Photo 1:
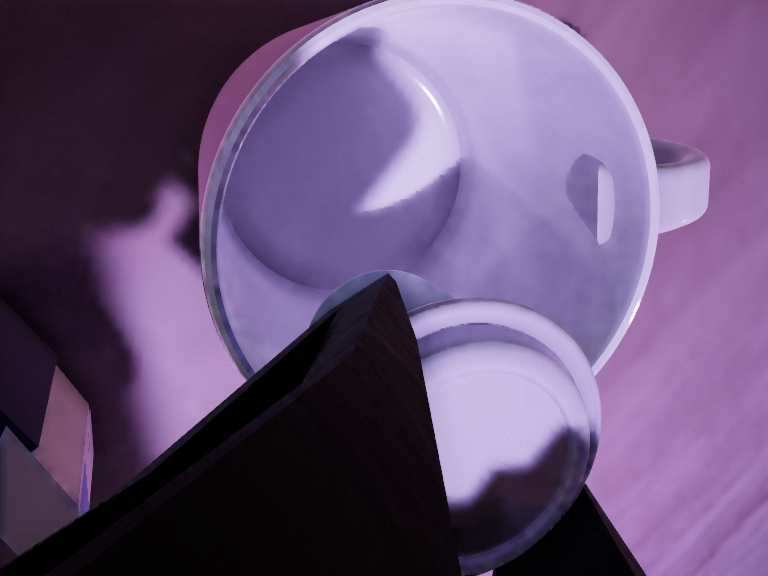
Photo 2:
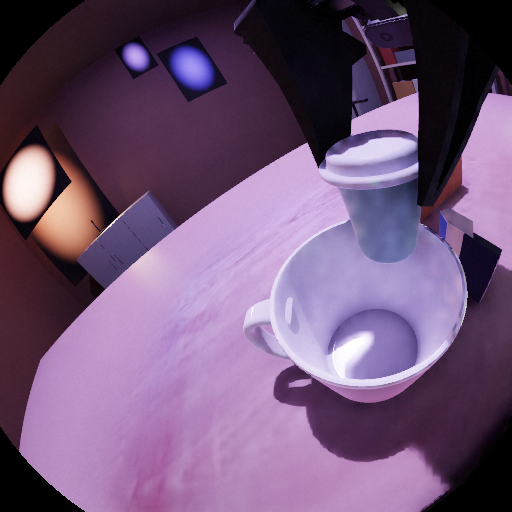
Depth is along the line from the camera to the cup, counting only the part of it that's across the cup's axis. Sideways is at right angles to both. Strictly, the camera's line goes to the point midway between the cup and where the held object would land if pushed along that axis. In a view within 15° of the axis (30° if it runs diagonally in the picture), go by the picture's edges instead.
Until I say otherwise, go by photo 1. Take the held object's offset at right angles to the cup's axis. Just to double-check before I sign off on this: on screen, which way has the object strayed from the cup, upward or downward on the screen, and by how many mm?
Downward, 14 mm
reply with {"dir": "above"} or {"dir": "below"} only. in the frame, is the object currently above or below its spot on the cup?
{"dir": "below"}
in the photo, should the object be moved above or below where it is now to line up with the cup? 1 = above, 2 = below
1
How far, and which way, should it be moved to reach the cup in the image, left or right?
12 mm right
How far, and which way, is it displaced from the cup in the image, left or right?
12 mm left
